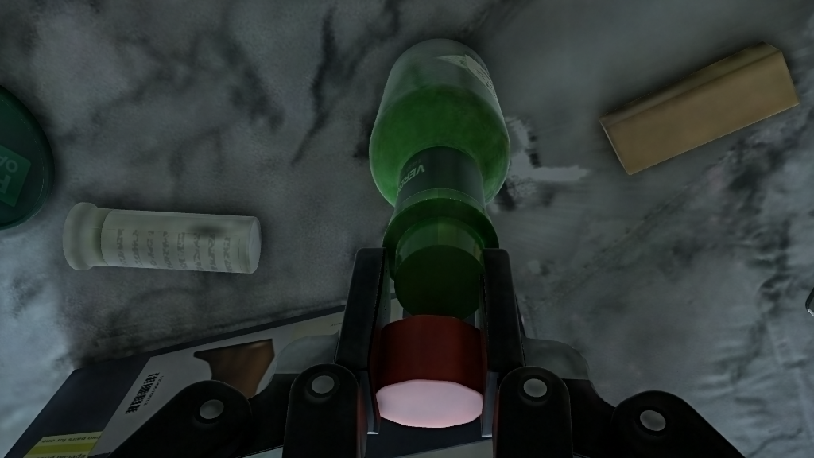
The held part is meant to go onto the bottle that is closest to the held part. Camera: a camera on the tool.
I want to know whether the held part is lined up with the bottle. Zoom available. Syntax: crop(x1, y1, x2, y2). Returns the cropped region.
crop(290, 170, 540, 420)
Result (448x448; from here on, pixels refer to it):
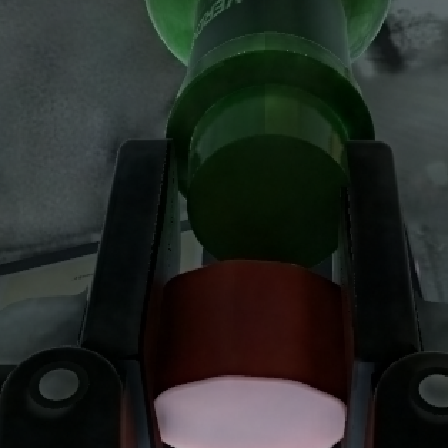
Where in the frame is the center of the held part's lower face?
(252, 309)
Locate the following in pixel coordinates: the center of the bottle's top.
(269, 208)
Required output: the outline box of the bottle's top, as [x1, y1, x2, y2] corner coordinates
[187, 134, 353, 278]
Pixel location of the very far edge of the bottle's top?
(268, 279)
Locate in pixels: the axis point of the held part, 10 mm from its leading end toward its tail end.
(250, 386)
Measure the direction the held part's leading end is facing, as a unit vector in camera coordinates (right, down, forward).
[0.04, -0.77, 0.64]
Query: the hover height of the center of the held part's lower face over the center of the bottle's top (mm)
7 mm
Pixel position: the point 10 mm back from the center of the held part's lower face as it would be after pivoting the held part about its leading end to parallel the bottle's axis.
(250, 363)
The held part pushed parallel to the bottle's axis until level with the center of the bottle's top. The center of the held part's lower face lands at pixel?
(253, 277)
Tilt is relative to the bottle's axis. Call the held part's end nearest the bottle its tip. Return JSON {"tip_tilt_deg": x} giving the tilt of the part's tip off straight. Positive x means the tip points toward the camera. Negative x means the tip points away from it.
{"tip_tilt_deg": 24}
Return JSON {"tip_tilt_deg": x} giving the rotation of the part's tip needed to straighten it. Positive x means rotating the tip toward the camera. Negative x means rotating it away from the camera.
{"tip_tilt_deg": -24}
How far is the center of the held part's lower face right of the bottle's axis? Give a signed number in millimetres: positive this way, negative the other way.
-2
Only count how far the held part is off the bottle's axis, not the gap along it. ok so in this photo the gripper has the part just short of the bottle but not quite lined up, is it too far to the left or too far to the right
too far to the left
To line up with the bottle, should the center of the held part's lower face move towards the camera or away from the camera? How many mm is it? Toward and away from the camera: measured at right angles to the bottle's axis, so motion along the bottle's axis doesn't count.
towards, 10 mm
